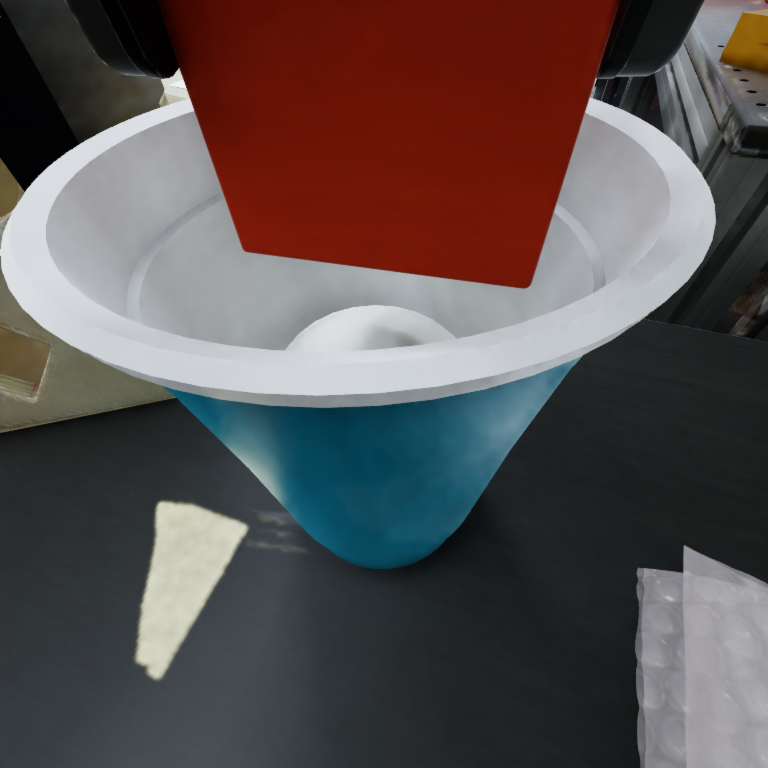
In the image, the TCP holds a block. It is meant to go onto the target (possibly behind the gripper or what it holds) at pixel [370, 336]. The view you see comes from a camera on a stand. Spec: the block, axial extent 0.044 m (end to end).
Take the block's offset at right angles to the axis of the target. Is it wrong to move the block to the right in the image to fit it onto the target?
Yes
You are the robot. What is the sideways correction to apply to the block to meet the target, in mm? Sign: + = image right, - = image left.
-9 mm
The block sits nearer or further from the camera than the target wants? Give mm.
Further, 1 mm.
